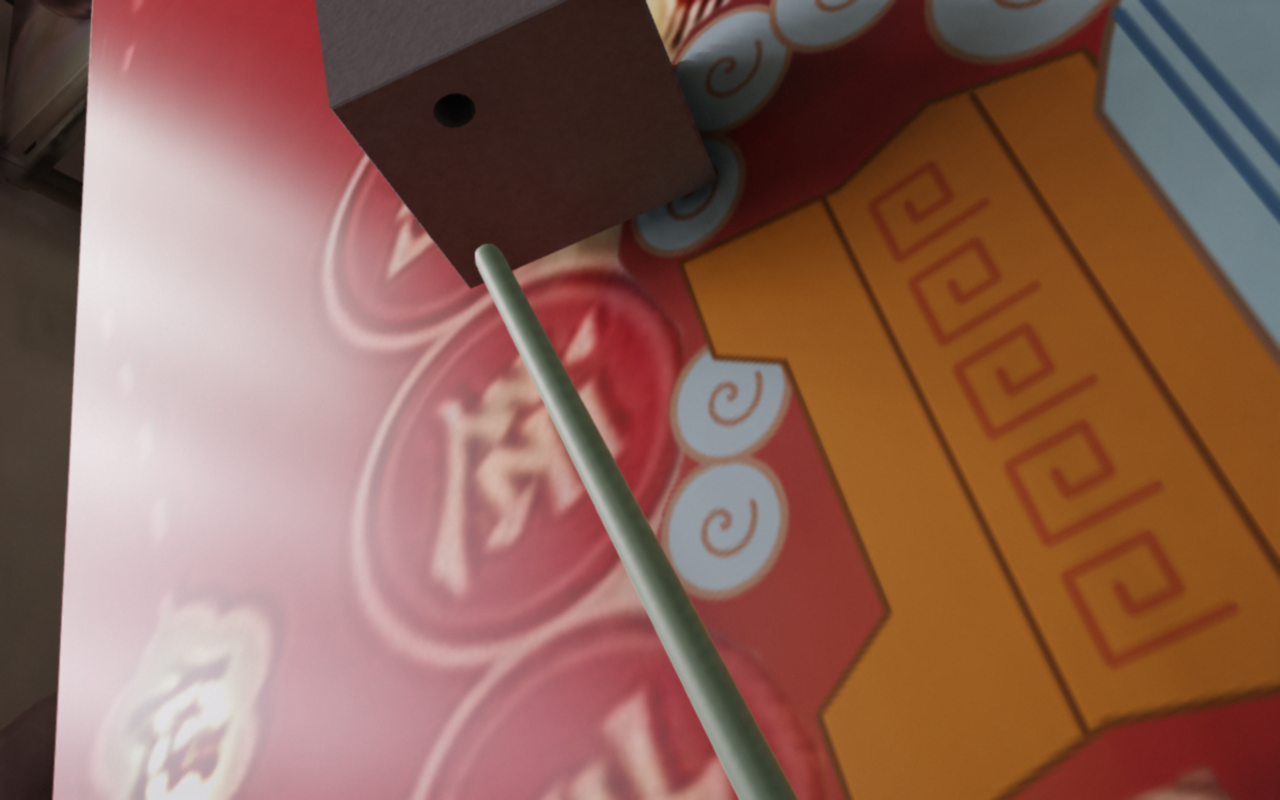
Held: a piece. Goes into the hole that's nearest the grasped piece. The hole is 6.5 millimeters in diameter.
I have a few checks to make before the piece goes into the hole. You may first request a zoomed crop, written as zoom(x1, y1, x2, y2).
zoom(280, 0, 770, 490)
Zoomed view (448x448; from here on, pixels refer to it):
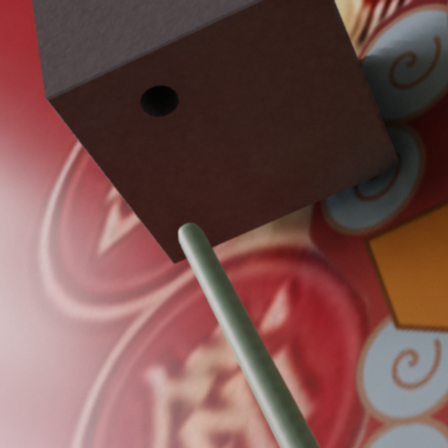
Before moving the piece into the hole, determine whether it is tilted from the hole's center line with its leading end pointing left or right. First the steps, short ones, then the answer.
Leading end at (186, 228)
30 mm back along its center line: (263, 376)
If it were straight, that would be at (224, 388)
The difference has a component of 41.0 px right
At about 7.5 px/mm, that's 41.0 / 7.5 = 5.5 mm
Its back end leans asin(5.5 / 30) = 11° that way, so its leading end points left
Answer: Left
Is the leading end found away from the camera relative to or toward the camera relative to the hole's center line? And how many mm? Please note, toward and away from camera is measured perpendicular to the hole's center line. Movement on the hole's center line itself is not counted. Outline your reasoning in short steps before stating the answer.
Leading end at (186, 228), hole at (159, 101)
Gap along the axis ≈ 33.8 mm
Pushed straight in, it lands at (153, 85)
Its miss has a component of 16.7 px toward the camera
Scale that way ≈ 4.77 px/mm
Offset = 16.7 / 4.77 = 3.5 mm
Answer: 3.5 mm toward
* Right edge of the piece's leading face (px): (198, 224)
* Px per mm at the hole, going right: 5.9
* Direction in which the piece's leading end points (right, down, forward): [-0.42, -0.73, 0.54]
